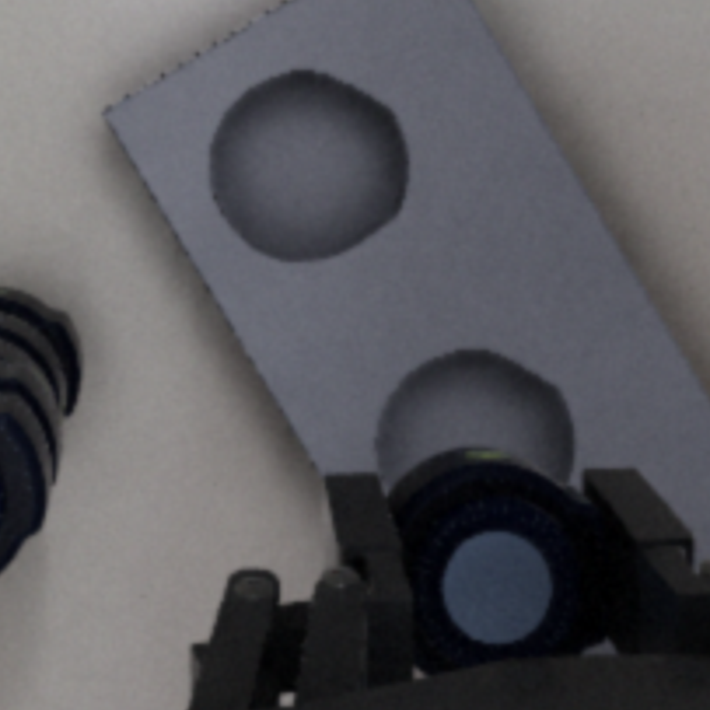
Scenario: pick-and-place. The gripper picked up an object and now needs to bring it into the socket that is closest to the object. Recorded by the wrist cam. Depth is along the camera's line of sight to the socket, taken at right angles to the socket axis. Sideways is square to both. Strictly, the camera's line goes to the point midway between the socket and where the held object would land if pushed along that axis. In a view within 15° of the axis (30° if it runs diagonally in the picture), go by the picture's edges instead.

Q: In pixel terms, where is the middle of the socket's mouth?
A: (475, 445)
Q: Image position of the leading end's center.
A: (482, 555)
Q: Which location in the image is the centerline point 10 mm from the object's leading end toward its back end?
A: (500, 581)
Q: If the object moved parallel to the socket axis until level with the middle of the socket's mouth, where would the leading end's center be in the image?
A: (410, 407)
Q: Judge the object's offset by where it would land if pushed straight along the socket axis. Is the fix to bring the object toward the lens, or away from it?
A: Away from the lens, 11.7 mm.
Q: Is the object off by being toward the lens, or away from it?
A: Toward the lens, 11.7 mm.
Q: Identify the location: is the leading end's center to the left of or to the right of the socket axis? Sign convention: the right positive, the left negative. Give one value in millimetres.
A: -7.2
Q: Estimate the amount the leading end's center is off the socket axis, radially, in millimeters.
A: 13.7 mm
